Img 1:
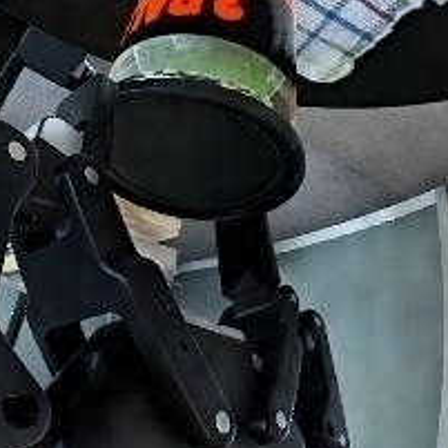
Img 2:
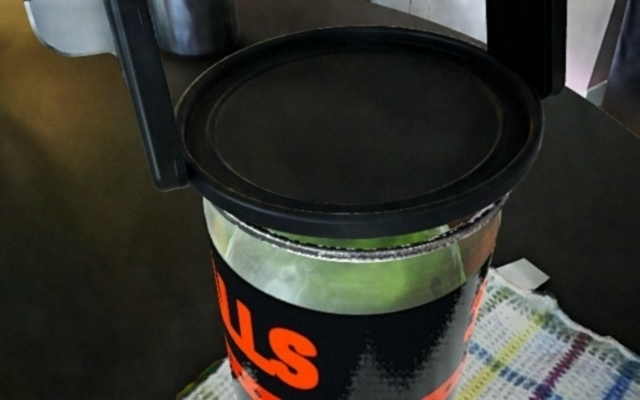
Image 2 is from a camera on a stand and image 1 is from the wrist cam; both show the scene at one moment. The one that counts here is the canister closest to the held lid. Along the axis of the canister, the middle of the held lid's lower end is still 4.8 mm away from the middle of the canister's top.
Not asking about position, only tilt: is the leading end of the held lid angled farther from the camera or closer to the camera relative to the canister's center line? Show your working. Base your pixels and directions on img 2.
If it were straight, the held lid would be seen about 56° from end-on
It's seen about 58° from end-on
Its back end leans 58 - 56 = 2° farther from the camera, so its leading end points closer to the camera
Answer: closer
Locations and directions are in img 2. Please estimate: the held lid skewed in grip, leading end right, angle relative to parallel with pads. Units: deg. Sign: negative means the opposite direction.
0
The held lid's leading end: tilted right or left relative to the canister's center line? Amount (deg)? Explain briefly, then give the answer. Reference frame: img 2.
Leading end at [354, 121]
10 mm back along its center line: [353, 81]
If it were straight, that would be at [355, 82]
The difference has a component of 2.7 px left
At about 4.58 px/mm, that's 2.7 / 4.58 = 0.6 mm
Its back end leans asin(0.6 / 10) = 3° that way, so its leading end points right
Answer: right, 3°
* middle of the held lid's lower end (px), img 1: [188, 157]
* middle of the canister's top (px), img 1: [191, 146]
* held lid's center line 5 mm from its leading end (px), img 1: [185, 169]
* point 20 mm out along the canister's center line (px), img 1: [180, 196]
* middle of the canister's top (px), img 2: [354, 137]
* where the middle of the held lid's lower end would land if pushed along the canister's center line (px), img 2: [353, 138]
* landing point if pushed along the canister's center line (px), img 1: [190, 146]
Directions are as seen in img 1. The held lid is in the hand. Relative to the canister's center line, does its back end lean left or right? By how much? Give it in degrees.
0°
